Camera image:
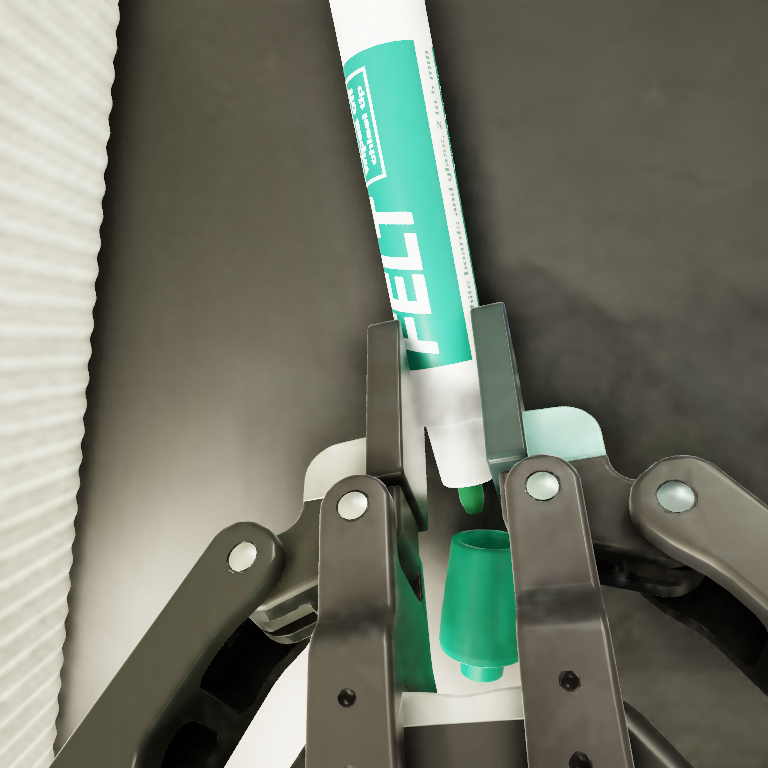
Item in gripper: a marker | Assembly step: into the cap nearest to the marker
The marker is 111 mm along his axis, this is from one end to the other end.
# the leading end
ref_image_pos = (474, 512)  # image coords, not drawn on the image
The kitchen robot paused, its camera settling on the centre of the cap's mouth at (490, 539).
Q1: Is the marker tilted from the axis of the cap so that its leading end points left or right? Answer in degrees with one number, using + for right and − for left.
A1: 13
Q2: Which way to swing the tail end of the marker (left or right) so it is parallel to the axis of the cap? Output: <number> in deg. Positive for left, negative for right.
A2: -13
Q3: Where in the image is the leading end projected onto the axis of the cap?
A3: (491, 515)
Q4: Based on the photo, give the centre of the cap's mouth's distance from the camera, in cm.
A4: 15.2 cm
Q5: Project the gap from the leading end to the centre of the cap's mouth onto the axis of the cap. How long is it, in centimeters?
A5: 0.52 cm
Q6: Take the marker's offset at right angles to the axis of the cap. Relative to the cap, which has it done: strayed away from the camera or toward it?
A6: away
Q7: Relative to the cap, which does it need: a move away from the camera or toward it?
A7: toward
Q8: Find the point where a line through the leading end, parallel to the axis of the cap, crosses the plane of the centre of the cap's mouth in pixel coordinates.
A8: (473, 536)
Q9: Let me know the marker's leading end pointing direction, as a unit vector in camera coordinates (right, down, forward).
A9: [0.20, 0.98, 0.09]
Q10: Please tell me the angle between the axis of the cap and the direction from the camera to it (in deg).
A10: 74
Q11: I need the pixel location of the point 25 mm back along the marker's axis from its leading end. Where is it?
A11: (452, 397)
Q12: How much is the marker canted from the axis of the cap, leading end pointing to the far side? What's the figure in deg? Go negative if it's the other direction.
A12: 3
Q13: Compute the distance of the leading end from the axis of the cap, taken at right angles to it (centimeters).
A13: 0.38
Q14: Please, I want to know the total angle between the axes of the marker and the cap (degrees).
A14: 14
